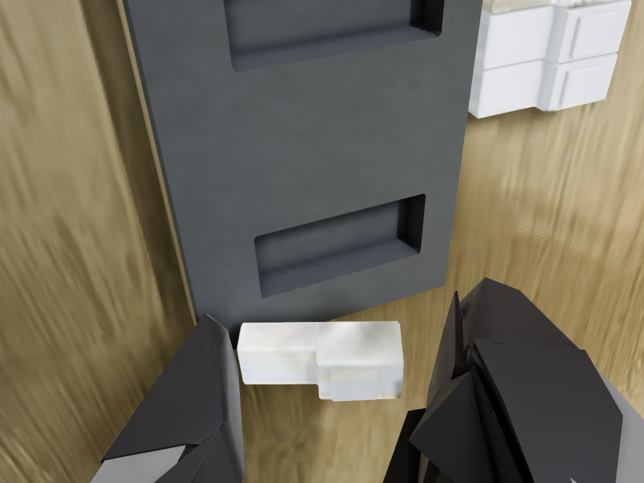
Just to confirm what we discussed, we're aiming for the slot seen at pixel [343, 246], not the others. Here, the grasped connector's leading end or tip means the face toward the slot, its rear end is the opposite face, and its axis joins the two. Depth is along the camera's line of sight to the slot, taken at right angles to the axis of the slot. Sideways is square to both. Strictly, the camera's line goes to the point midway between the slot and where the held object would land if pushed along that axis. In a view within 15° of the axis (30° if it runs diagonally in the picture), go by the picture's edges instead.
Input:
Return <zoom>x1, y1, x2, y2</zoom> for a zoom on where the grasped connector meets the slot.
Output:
<zoom>150, 113, 520, 483</zoom>
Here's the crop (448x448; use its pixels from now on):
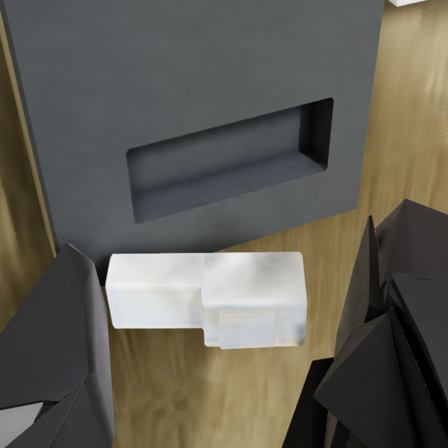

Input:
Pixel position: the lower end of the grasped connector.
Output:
(207, 273)

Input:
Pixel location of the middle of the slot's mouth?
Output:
(234, 160)

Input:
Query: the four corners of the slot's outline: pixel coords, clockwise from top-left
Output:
(125, 149), (334, 96), (327, 170), (135, 225)

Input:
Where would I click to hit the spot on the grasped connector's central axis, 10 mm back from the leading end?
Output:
(204, 332)

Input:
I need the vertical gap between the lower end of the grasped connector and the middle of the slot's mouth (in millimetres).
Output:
7.8 mm

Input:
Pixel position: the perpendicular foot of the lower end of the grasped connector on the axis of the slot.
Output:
(257, 195)

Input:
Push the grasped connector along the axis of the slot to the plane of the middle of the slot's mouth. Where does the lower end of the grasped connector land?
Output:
(187, 236)

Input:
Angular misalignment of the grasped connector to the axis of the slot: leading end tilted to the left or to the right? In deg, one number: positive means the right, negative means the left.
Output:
21

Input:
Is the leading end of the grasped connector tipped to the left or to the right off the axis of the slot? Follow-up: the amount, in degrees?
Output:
Right, 21°

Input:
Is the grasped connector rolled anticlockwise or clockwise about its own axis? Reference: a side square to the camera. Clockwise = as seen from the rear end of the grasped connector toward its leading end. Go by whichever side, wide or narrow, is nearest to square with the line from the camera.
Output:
Anticlockwise

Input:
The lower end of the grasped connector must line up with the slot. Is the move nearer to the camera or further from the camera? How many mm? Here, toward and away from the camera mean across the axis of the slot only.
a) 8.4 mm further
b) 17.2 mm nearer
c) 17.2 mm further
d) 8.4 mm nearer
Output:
d

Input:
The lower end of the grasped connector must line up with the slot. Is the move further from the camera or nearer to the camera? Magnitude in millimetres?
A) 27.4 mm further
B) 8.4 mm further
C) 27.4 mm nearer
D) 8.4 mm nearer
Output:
D

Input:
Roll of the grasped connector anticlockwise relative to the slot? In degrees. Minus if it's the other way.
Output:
1

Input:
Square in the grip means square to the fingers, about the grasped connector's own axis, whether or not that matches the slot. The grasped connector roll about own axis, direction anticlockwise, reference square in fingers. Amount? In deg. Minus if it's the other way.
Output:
1
